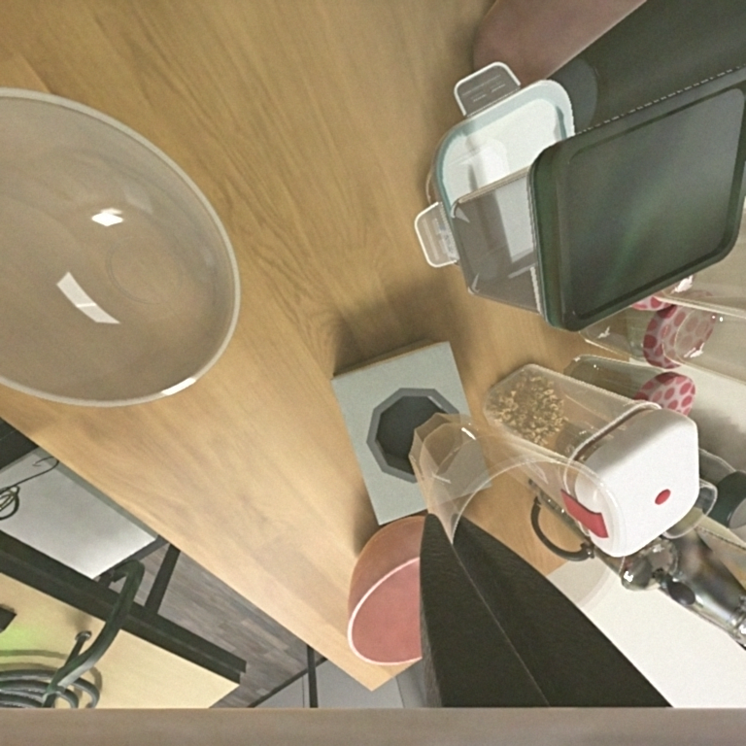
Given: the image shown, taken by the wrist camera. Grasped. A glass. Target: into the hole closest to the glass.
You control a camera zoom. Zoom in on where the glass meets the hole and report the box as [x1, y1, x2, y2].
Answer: [300, 290, 600, 590]
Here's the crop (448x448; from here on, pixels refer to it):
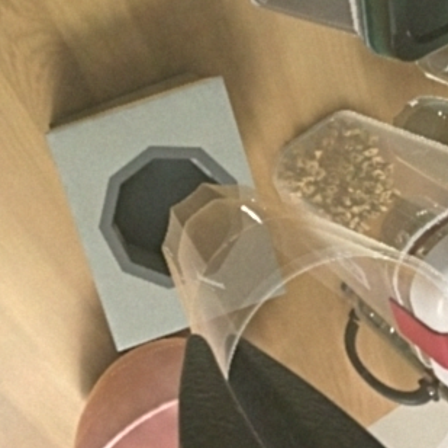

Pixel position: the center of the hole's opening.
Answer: (172, 216)

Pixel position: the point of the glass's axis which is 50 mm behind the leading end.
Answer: (250, 270)

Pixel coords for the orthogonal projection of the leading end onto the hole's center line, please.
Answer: (174, 219)

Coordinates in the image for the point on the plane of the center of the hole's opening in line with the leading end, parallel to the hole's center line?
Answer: (214, 232)

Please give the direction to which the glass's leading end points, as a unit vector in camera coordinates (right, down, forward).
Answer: [-0.06, -0.07, 1.00]

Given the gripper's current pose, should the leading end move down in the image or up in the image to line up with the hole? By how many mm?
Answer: Up, 10.7 mm

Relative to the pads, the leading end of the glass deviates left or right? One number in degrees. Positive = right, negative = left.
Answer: -3

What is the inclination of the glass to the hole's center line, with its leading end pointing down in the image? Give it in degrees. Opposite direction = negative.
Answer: -1

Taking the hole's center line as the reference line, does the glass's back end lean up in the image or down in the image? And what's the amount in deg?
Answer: Down, 1 degree

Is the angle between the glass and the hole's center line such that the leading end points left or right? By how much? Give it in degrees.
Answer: 0 degrees

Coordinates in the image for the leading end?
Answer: (218, 236)

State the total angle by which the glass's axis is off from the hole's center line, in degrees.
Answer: 1 degree
